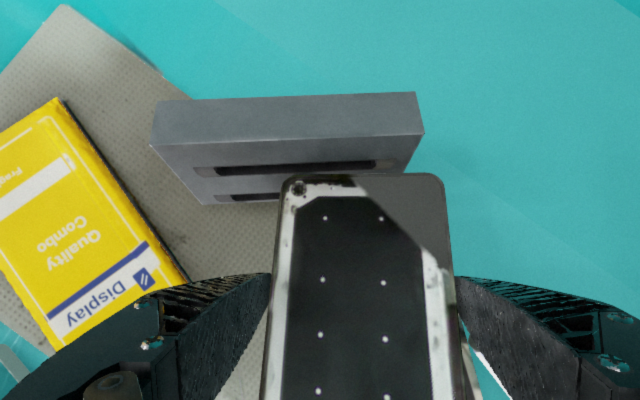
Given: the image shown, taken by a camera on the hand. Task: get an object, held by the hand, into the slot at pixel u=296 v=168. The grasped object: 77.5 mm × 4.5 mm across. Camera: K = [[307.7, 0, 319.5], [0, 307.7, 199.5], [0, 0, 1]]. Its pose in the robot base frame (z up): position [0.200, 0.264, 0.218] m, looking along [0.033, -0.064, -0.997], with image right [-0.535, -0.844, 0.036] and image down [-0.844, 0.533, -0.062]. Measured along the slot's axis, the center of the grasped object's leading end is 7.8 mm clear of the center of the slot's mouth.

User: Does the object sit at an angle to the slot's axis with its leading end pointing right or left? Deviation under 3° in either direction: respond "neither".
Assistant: Right

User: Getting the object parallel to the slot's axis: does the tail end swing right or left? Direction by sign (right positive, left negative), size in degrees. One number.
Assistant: +6

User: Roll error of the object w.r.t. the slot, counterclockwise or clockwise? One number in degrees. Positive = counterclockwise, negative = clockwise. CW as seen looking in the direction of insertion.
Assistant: +9

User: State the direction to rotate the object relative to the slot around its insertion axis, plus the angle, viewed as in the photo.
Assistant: clockwise, 9°

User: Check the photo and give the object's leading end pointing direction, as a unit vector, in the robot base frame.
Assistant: [0.77, -0.56, -0.30]

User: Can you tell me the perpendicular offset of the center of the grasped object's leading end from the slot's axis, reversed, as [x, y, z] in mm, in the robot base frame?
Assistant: [13.9, 27.4, -4.0]

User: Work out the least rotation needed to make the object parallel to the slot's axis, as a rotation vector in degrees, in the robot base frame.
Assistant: [3, 1, 6]

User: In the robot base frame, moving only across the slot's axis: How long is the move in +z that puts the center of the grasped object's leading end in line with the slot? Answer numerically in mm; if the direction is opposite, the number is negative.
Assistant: -4.0

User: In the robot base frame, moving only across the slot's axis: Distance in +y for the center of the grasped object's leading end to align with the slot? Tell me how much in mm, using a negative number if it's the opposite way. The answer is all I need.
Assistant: +27.4

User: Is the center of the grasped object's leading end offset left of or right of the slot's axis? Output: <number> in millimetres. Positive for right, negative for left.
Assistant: +31.0

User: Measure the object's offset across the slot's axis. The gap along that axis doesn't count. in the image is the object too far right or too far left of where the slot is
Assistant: too far right

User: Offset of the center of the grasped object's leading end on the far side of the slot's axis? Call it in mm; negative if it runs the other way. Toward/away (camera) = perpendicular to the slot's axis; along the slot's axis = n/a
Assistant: -1.9

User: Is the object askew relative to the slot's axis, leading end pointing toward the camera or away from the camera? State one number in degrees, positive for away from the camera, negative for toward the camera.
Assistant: -2

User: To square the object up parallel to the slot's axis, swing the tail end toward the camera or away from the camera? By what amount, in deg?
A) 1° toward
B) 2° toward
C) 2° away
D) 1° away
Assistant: B
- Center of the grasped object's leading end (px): (359, 175)
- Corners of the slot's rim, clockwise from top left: (212, 167), (378, 160), (374, 168), (218, 176)
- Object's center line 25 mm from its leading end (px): (359, 224)
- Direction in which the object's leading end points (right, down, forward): [0.05, -0.93, 0.36]
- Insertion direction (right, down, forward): [-0.06, -0.91, 0.40]
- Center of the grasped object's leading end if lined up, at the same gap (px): (297, 181)
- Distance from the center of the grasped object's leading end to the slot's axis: 31.0 mm
